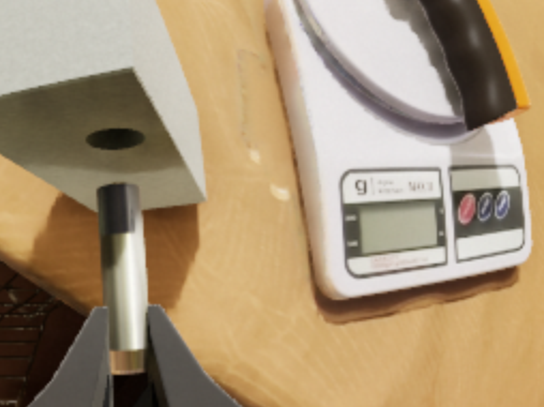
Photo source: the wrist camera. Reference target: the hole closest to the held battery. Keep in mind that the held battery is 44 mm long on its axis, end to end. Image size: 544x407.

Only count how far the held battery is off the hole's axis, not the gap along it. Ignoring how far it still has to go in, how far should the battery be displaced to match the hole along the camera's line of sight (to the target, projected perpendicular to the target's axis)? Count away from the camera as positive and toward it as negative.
-2.8 mm

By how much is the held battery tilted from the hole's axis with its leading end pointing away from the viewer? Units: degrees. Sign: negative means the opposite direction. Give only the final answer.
-2
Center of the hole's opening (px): (115,139)
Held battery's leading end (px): (117,183)
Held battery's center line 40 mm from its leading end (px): (128,353)
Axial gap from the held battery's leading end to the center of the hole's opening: 10.1 mm
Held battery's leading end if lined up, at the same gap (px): (117,179)
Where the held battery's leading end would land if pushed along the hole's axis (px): (115,143)
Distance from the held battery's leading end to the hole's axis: 2.8 mm
